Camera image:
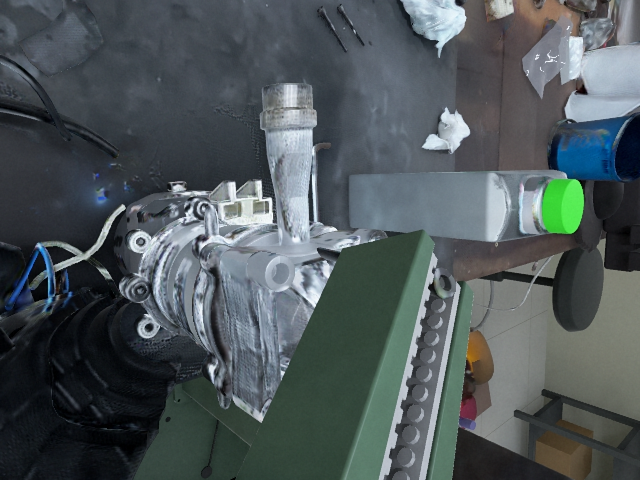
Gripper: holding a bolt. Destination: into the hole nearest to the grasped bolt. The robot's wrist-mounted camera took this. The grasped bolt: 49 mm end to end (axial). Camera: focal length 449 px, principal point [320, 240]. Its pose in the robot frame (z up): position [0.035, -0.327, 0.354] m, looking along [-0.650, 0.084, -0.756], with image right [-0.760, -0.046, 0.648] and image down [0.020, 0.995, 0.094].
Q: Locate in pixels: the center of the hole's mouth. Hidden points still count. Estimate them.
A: [280, 273]
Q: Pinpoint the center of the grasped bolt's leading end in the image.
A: [321, 253]
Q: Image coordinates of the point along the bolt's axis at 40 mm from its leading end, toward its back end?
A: [415, 276]
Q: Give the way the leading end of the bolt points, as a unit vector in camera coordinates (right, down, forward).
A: [-0.55, -0.11, 0.83]
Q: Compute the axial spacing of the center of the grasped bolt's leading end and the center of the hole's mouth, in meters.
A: 0.009 m
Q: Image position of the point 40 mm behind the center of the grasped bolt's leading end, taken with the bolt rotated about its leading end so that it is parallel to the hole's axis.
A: [429, 272]
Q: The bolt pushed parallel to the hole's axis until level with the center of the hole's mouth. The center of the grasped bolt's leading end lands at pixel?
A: [304, 250]
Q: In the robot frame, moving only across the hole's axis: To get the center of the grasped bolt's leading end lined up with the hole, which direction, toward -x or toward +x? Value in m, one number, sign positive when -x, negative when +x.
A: -0.009
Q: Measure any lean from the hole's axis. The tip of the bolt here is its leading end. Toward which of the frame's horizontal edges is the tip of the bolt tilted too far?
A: Toward the top edge
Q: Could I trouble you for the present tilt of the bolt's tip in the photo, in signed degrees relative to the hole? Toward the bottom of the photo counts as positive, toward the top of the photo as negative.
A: -2°
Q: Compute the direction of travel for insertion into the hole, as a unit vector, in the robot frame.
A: [0.00, 0.00, -1.00]
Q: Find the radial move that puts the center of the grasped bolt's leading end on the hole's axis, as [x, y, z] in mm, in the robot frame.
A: [9.1, 7.1, 0.0]
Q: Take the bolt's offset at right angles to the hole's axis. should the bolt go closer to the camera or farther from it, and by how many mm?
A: closer to the camera, 7 mm
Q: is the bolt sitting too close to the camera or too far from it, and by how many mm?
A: too far from the camera, 7 mm
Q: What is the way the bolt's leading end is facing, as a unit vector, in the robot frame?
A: [-0.13, -0.02, -0.99]
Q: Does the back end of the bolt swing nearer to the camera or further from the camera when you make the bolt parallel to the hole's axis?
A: Further
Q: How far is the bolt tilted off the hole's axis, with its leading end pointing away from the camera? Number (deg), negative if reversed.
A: +7
